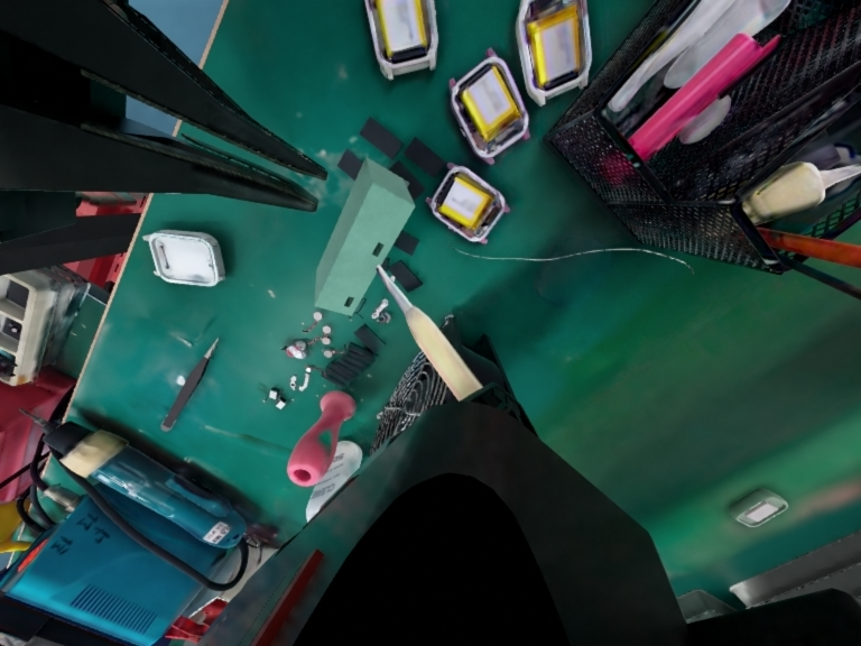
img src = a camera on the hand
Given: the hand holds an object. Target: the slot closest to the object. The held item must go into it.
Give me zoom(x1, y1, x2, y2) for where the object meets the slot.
zoom(320, 200, 440, 320)
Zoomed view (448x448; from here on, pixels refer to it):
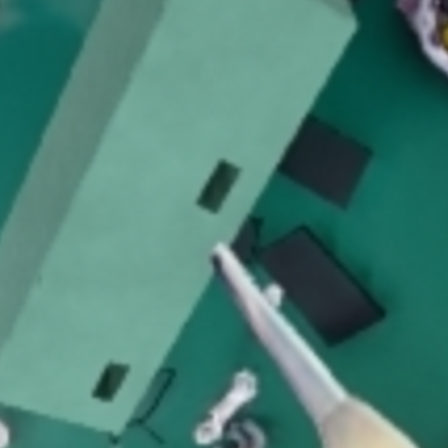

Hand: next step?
Swing the object's back end 19° left and 12° closer to the camera, pivoting on its leading end. Roll it 7° counterclockwise, as seen from its back end. Shift the object 1.8 mm right and 6.4 mm closer to the camera. Then slide it straight in.

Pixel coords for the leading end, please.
x=216, y=251

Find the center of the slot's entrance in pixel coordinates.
x=218, y=187

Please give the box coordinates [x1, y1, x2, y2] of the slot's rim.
[194, 158, 242, 214]

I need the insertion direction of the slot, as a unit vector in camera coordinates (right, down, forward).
[-0.23, -0.70, 0.68]

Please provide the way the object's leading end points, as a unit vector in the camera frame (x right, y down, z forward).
[-0.54, -0.71, 0.44]

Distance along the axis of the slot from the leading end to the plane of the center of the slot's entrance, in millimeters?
4.6 mm

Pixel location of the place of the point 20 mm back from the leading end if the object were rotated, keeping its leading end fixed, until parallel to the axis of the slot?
x=234, y=348

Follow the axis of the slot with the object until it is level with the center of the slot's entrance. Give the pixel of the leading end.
x=212, y=231
